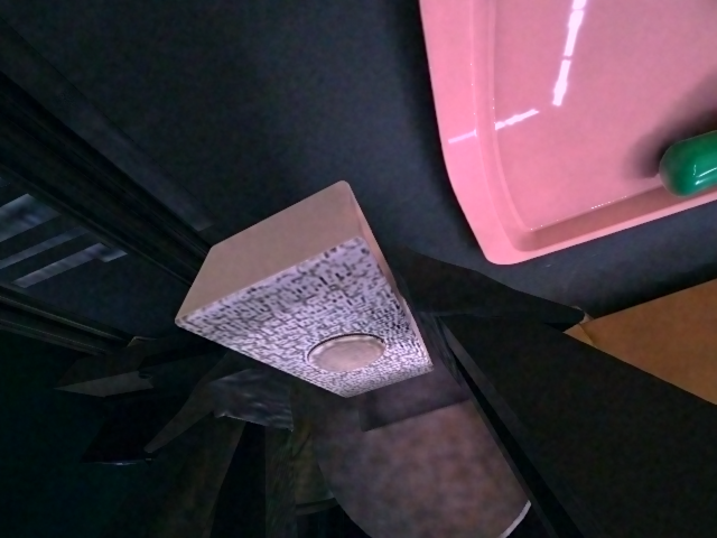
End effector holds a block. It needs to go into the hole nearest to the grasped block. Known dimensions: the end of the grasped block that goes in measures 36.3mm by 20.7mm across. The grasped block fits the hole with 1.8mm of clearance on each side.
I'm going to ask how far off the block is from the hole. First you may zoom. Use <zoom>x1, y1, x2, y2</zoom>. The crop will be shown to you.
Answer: <zoom>230, 208, 560, 538</zoom>
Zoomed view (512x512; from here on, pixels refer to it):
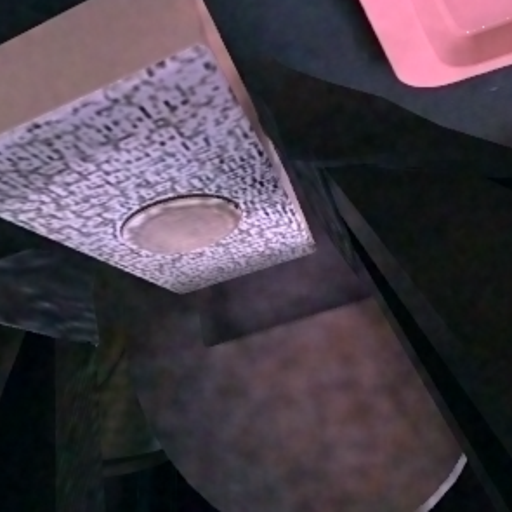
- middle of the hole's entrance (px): (267, 265)
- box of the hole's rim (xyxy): [188, 192, 375, 348]
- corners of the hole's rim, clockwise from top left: (188, 242), (323, 192), (375, 295), (204, 348)
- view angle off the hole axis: 19°
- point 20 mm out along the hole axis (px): (242, 240)
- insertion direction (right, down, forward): [0.40, 0.61, 0.69]
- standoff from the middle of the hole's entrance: 1.4 mm
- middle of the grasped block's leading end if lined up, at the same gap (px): (266, 263)
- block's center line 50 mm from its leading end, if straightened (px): (137, 134)
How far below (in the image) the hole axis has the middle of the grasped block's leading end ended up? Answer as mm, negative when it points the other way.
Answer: -8.3
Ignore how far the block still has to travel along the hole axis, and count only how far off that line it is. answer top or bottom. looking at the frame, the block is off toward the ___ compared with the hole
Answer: top
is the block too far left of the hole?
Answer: yes
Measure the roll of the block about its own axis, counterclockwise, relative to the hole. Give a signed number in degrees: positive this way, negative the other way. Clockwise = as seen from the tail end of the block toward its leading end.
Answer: -1
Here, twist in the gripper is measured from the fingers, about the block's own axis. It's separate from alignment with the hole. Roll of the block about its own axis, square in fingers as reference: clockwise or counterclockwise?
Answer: clockwise
